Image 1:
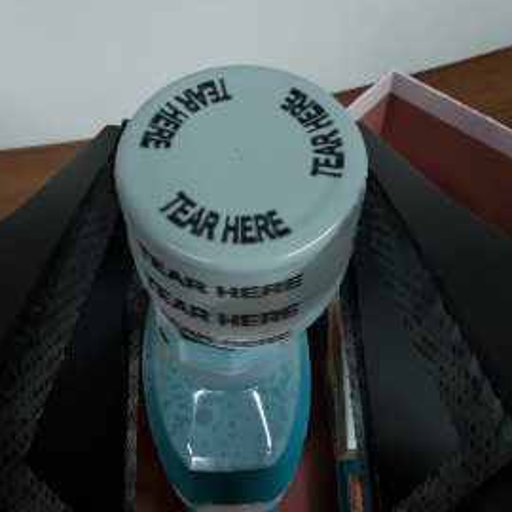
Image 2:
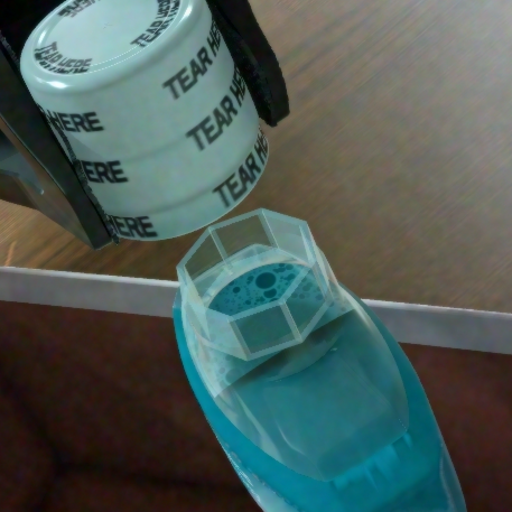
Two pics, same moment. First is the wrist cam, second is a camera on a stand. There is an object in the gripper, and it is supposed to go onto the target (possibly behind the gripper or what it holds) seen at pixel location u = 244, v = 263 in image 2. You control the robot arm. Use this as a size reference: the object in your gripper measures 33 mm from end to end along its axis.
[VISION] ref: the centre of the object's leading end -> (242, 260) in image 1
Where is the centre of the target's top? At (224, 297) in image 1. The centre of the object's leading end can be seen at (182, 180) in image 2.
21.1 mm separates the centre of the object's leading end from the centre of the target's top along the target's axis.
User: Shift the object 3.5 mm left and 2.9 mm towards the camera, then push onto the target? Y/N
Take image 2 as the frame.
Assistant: No. That move goes the wrong way. Tilt the object's top 6° towards the camera, pivoting on its leading end. Shift the object 3.5 mm right and 2.9 mm towards the camera. Then slide it straight on.
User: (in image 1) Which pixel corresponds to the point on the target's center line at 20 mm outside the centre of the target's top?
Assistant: (222, 246)
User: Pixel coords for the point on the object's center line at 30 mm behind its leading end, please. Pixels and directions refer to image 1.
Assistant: (241, 164)
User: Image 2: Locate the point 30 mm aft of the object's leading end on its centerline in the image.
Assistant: (113, 37)
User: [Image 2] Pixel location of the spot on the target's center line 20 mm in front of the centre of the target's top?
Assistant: (207, 185)
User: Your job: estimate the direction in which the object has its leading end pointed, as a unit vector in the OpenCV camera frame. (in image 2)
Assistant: [0.36, 0.71, 0.60]
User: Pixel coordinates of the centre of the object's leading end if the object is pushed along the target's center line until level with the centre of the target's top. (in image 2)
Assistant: (222, 261)
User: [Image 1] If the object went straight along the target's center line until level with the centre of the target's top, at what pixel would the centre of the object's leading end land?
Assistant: (241, 311)
